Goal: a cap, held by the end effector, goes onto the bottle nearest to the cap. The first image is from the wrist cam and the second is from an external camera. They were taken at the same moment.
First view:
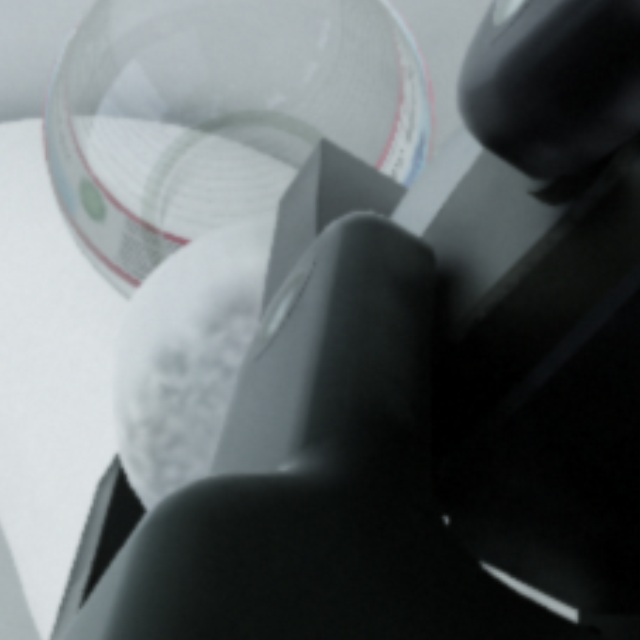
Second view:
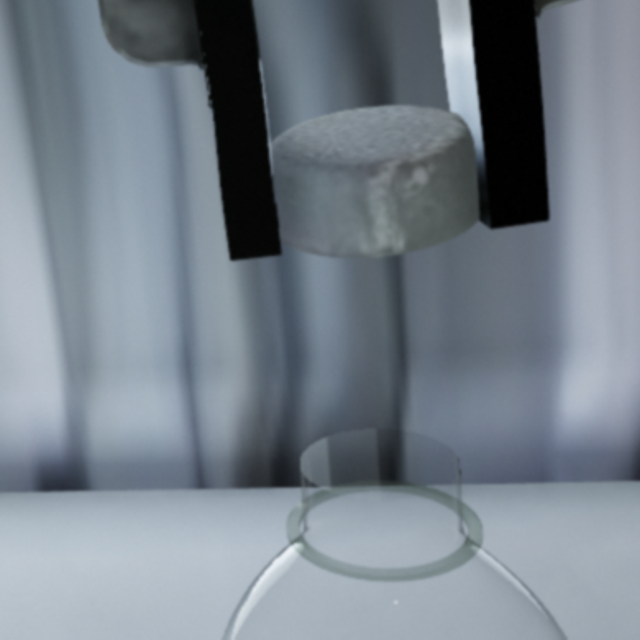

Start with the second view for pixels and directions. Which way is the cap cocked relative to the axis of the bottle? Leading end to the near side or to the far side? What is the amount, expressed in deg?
7 deg to the far side

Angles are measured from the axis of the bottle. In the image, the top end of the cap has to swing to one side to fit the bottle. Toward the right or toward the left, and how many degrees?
Toward the right, 2°

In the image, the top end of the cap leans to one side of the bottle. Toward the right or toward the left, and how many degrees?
Toward the left, 2°

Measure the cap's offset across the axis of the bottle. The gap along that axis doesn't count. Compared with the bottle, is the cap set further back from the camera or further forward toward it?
Further back

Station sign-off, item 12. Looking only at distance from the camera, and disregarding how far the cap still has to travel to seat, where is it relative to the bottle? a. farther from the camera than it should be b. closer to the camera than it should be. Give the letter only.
a
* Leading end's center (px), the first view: (274, 364)
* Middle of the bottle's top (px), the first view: (255, 246)
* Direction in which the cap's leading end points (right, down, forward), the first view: [-0.17, -0.47, 0.87]
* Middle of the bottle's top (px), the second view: (377, 462)
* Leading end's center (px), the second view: (374, 216)
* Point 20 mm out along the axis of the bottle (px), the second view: (369, 334)
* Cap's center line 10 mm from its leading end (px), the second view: (367, 147)
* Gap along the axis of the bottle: 36.9 mm
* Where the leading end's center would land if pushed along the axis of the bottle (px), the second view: (389, 458)
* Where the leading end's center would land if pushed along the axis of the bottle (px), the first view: (255, 230)

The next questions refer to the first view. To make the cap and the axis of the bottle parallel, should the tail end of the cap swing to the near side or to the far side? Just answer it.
Near side

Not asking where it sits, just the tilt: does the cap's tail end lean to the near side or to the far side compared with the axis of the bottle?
Far side
